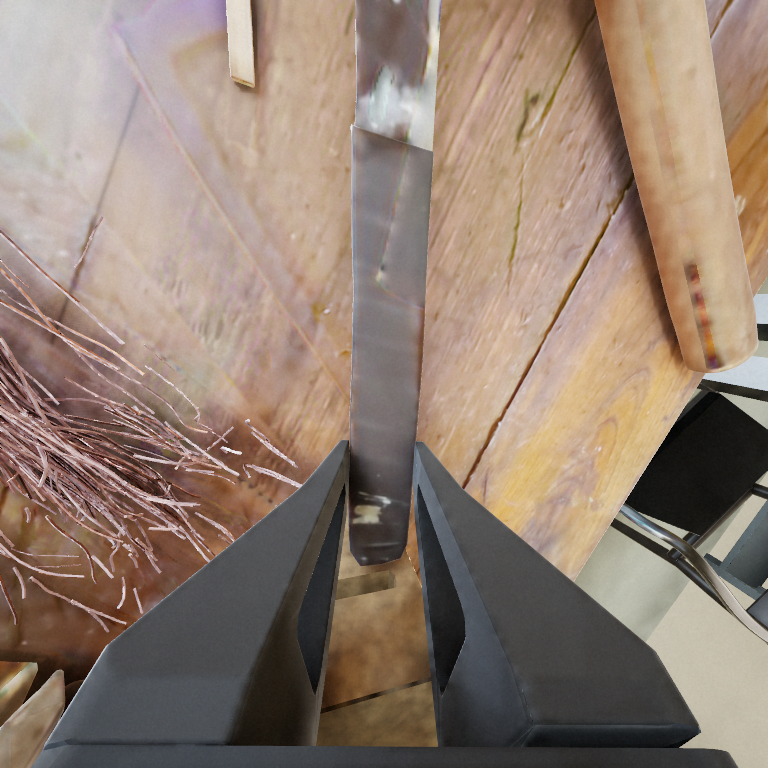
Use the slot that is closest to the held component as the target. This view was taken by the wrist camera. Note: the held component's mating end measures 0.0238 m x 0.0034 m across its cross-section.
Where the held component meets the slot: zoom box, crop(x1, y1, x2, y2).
crop(250, 370, 530, 650)
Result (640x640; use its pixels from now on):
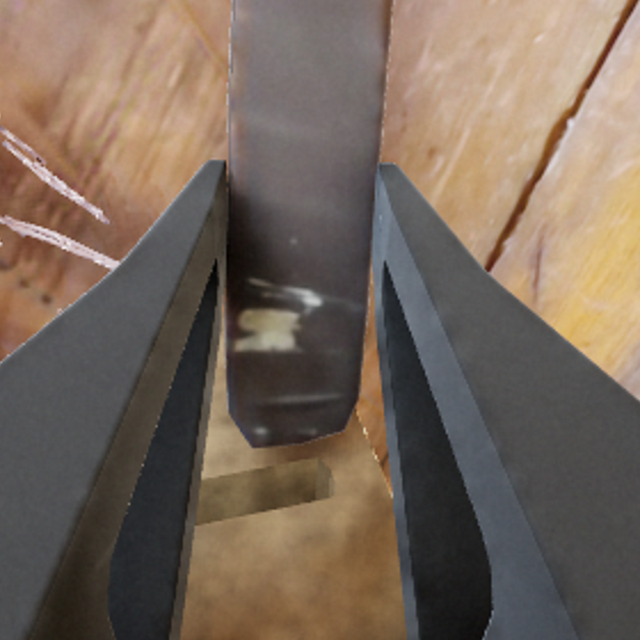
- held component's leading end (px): (289, 441)
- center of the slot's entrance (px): (250, 491)
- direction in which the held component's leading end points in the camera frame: [-0.04, 0.97, 0.25]
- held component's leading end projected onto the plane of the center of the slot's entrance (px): (289, 455)
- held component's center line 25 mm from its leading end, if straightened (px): (294, 317)
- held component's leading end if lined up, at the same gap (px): (250, 477)
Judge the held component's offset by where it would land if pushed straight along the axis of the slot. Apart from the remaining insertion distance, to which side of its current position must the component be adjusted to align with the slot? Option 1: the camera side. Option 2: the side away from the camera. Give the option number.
1
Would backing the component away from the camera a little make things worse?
Yes
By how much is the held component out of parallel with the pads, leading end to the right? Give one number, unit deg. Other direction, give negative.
-1
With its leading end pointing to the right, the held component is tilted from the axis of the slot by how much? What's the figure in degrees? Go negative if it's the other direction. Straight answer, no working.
0
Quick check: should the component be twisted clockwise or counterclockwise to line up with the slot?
counterclockwise
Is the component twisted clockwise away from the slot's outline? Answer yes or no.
Yes
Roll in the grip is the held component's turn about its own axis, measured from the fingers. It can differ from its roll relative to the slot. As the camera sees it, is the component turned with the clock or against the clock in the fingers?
against
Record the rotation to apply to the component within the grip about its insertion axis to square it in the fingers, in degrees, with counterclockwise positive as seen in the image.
-9°
